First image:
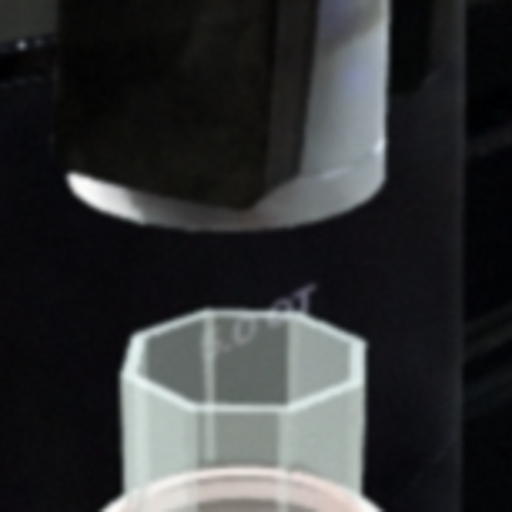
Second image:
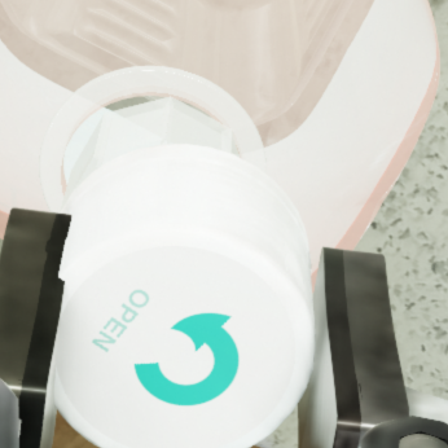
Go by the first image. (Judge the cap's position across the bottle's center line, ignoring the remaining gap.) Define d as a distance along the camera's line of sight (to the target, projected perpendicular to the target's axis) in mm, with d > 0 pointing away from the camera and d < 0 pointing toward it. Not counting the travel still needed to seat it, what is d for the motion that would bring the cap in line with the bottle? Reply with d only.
-4.9
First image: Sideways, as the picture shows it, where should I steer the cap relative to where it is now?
Further right
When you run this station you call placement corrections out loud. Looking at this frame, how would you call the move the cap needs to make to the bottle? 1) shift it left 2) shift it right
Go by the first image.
2
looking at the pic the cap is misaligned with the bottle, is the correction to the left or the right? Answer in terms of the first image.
to the right
